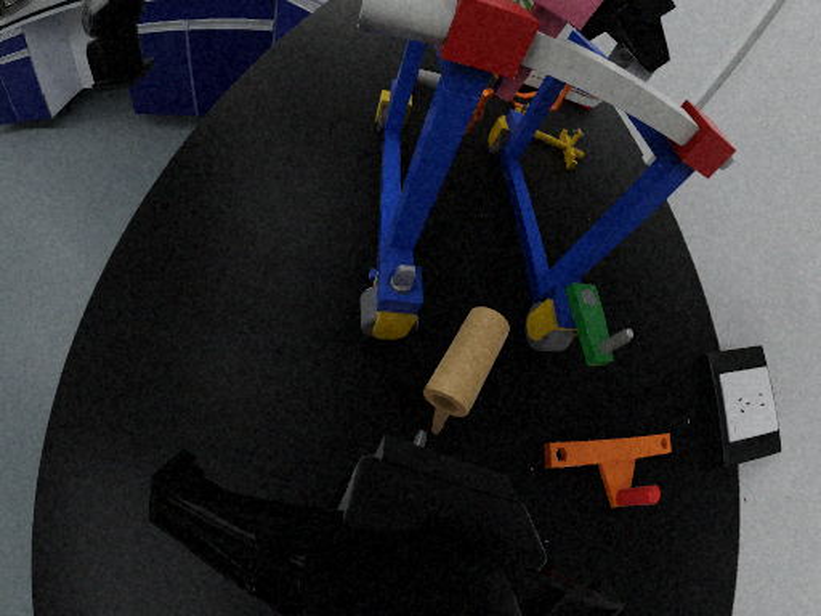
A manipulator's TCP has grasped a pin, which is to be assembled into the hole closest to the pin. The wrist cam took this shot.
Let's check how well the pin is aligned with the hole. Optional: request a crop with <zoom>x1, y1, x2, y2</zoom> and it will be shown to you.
<zoom>350, 340, 520, 510</zoom>
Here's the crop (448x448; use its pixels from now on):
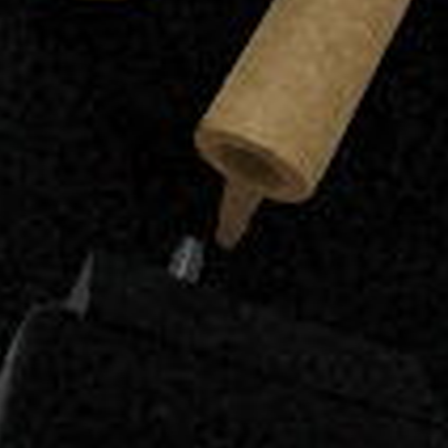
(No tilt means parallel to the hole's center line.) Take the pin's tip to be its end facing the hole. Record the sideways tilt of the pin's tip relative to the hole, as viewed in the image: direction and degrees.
Left, 12°
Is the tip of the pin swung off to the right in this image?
No.
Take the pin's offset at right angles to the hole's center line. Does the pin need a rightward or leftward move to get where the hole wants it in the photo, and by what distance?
Rightward, 2.6 mm
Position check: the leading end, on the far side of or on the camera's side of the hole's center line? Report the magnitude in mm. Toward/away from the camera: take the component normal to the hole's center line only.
Can't tell exactly from this view: somewhere between 1.0 mm to the camera's side and 10.0 mm to the far side. I'd look again from closer, or from another side.
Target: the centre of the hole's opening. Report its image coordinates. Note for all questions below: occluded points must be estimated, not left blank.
(250, 166)
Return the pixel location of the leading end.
(193, 240)
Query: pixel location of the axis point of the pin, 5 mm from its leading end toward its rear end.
(186, 262)
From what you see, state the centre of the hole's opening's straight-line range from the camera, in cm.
19.5 cm
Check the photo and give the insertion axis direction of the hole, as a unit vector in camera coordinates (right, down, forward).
[0.50, -0.70, 0.51]
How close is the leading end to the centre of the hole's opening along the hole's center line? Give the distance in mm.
18.0 mm
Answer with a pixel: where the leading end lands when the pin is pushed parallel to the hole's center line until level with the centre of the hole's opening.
(234, 169)
